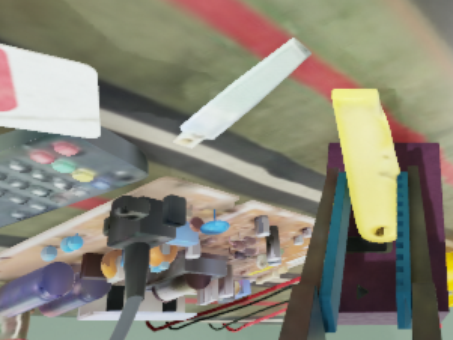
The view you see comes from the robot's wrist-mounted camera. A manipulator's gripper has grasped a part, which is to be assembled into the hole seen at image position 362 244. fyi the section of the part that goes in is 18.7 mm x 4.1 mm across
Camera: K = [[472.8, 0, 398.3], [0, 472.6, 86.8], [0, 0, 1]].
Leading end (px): x=383, y=239
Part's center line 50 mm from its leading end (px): x=371, y=170
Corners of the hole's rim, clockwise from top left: x=339, y=237, x=387, y=237, x=387, y=251, x=338, y=252
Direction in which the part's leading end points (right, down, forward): [0.06, 0.69, 0.72]
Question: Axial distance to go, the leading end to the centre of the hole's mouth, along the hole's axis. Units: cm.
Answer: Hard to tell from nearly end-on: probably 0 to 1 cm. A look from the side would help.
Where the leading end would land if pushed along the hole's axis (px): x=383, y=243
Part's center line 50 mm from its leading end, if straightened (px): x=381, y=198
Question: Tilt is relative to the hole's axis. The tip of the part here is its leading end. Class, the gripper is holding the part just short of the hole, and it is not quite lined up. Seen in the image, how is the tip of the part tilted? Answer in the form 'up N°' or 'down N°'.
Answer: down 12°
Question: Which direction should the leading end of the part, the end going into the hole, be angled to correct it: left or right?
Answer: left
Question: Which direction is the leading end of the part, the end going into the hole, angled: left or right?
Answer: right
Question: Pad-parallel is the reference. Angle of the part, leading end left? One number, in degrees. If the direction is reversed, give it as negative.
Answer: -2
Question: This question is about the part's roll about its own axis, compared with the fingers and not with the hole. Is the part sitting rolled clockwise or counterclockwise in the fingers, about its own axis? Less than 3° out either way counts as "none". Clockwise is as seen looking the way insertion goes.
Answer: none
